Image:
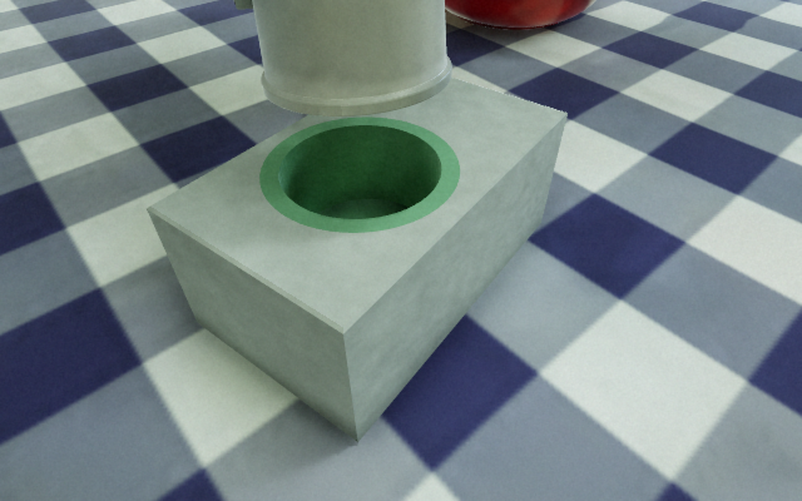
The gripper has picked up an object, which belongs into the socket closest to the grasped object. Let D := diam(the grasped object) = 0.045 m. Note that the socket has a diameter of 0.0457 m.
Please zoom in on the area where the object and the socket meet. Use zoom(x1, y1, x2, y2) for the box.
zoom(220, 0, 550, 330)
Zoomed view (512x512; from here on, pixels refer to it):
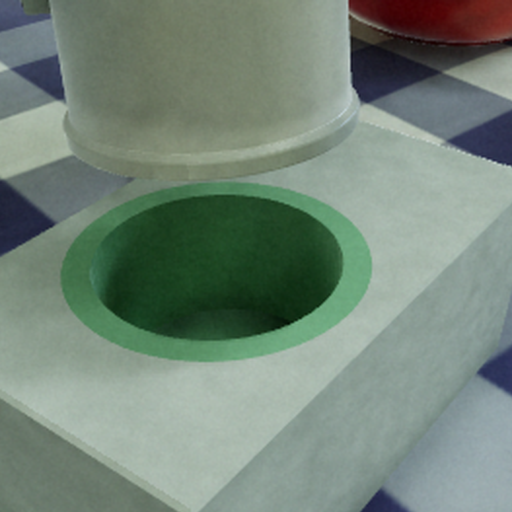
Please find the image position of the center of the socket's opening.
x=217, y=259
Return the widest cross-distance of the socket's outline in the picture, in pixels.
253
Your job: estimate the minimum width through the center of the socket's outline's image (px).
145
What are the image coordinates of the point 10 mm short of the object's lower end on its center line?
x=206, y=53
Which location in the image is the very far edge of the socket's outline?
x=213, y=194
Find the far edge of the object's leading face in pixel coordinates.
x=210, y=76
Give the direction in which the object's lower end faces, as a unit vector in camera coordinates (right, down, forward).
[0.05, 0.78, 0.62]
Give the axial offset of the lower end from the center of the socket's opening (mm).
27.7
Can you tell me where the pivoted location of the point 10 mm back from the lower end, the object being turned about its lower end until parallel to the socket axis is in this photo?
x=208, y=55
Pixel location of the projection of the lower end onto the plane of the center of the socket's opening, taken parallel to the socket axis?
x=223, y=269
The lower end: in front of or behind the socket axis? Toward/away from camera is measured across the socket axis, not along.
In front
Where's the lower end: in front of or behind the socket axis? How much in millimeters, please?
3.2 mm in front
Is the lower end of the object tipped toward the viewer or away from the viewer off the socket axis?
Toward
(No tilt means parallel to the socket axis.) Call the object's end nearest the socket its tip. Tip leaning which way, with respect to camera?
Toward the camera.
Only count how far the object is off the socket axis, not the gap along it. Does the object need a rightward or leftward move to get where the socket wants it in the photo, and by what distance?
Leftward, 0.9 mm
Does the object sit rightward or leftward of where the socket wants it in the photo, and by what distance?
Rightward, 0.9 mm
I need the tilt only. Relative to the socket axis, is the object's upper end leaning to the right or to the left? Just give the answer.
Left
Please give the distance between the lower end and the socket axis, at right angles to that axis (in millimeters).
3.3
